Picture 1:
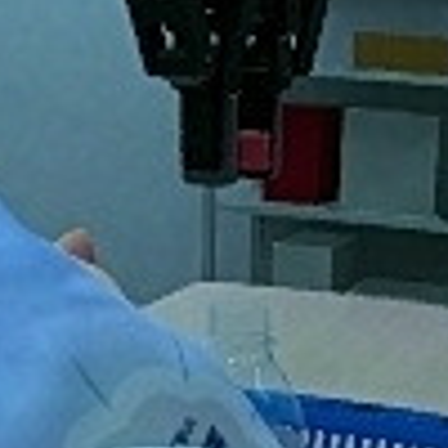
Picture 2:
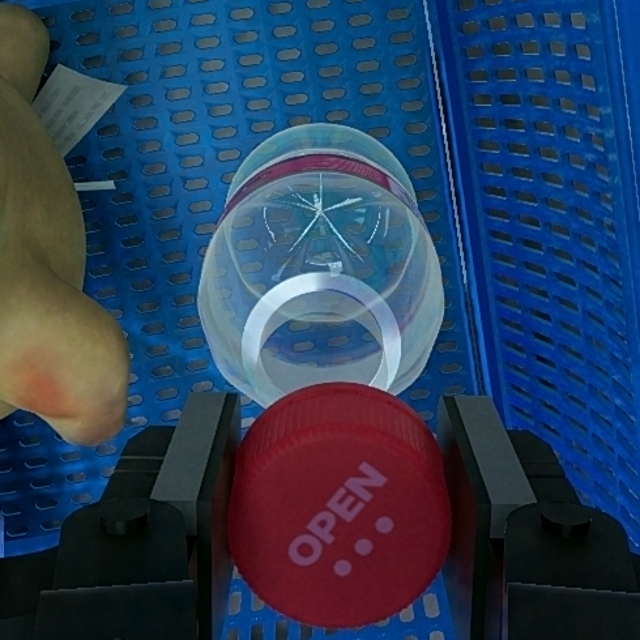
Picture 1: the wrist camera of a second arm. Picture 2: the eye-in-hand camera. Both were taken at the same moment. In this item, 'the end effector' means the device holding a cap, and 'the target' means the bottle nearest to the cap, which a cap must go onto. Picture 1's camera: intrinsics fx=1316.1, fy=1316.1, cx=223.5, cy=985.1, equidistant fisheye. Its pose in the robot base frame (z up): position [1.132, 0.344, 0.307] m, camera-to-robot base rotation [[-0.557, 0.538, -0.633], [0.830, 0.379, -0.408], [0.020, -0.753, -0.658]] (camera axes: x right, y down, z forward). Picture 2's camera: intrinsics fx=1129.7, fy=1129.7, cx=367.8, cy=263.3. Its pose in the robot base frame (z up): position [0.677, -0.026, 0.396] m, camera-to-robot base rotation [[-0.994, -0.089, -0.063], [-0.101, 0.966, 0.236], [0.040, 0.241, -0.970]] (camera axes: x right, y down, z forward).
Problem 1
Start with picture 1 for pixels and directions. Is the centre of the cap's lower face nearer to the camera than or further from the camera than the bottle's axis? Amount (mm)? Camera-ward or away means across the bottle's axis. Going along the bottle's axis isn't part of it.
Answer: 4.6 mm further
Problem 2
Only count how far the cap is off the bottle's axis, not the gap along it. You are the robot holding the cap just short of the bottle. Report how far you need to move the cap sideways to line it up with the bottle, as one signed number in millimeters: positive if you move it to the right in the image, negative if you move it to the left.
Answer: +3.7 mm
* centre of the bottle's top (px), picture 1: (238, 339)
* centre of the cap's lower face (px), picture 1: (234, 168)
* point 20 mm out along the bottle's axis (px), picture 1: (240, 293)
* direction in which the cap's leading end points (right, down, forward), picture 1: [-0.01, 0.75, 0.66]
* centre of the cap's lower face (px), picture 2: (338, 481)
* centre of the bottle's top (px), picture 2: (321, 350)
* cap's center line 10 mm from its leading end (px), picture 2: (339, 514)
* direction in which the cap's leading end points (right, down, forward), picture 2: [-0.03, -0.24, 0.97]
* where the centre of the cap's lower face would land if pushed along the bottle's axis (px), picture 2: (333, 324)
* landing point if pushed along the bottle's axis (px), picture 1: (230, 336)
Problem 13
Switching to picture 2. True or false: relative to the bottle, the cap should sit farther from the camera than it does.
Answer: True
